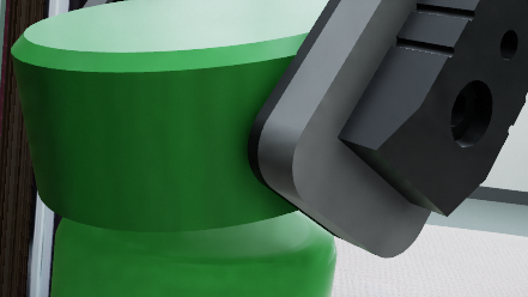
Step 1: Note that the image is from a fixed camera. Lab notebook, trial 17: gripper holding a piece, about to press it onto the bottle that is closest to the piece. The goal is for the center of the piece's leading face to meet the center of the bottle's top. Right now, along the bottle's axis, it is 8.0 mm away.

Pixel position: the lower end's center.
(213, 157)
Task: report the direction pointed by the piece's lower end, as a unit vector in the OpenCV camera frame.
[0.04, 0.95, 0.31]
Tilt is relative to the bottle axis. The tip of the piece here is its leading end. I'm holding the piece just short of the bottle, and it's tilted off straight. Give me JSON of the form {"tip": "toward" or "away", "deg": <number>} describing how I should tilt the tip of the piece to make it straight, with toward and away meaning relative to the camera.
{"tip": "toward", "deg": 7.9}
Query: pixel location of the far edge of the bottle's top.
(208, 183)
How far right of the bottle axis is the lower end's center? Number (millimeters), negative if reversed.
+0.2
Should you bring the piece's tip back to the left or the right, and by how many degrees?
The left, 11.8°
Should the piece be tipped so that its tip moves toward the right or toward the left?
Its tip should move toward the left.
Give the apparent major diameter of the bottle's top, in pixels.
276 px
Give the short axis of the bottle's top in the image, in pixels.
84 px
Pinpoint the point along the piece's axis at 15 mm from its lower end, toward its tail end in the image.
(200, 36)
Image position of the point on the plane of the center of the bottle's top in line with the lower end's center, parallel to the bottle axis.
(206, 219)
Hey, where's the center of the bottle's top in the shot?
(204, 218)
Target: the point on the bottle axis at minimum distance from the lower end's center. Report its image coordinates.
(211, 156)
